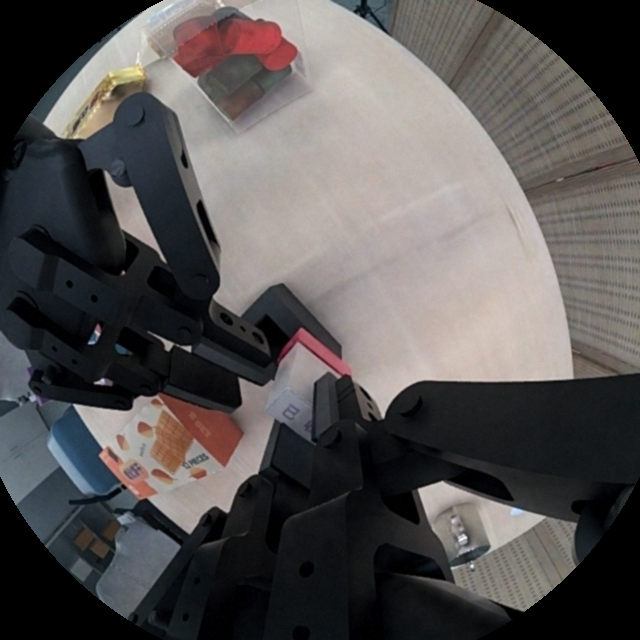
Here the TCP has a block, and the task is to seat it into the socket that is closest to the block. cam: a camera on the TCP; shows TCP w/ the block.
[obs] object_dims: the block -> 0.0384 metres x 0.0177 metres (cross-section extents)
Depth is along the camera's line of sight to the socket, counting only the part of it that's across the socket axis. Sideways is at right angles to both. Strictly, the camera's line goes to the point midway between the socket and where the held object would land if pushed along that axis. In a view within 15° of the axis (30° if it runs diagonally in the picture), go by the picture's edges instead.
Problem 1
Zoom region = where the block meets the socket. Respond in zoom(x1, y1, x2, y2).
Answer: zoom(200, 250, 430, 480)
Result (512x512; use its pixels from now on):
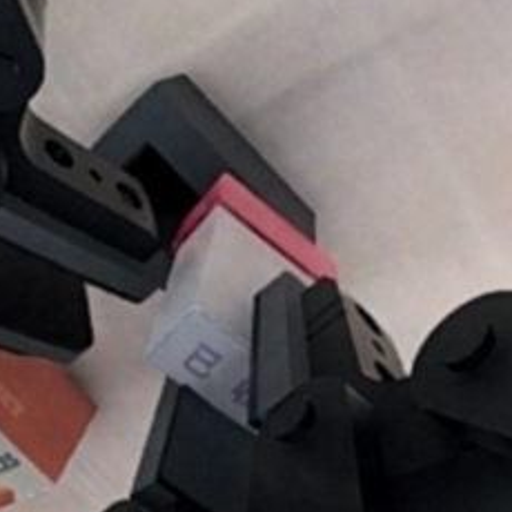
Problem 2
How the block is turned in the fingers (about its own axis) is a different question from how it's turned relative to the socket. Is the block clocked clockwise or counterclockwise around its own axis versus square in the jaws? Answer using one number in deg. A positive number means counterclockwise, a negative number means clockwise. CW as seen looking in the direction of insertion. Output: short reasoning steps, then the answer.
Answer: Across its leading end, its midline runs from (204, 196) to (314, 284)
Square in the fingers, that would run from (210, 190) to (308, 290)
So it's rolled about 7° counterclockwise
=> 7
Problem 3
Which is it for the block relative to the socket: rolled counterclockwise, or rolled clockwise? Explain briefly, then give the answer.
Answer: Across its leading end, its midline runs from (204, 196) to (314, 284)
Matched to the socket, that would run from (210, 190) to (308, 290)
So it's rolled about 7° counterclockwise
=> counterclockwise
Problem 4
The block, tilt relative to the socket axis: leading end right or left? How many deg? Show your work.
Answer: Leading end at (260, 242)
20 mm back along its center line: (259, 274)
If it were straight, that would be at (253, 273)
The difference has a component of 5.3 px right
At about 4.34 px/mm, that's 5.3 / 4.34 = 1.2 mm
Its tail end leans asin(1.2 / 20) = 3° that way, so its leading end points left
=> left, 3 degrees
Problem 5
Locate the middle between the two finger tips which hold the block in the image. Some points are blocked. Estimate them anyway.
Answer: (267, 370)
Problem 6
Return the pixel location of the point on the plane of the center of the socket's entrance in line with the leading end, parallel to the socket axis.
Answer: (265, 221)
